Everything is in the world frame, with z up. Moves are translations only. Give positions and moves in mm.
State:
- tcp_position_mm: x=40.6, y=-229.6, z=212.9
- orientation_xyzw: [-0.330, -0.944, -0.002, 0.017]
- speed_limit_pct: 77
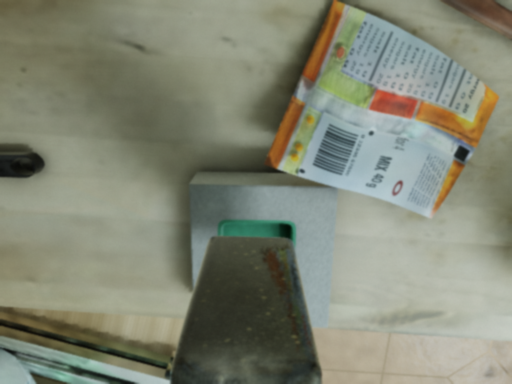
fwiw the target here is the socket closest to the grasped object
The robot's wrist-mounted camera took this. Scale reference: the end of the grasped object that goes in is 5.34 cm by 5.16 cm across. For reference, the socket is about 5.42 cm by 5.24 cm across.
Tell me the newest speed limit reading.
77%
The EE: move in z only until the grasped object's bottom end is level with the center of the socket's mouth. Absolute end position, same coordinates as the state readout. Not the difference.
x=40.6, y=-229.6, z=160.9
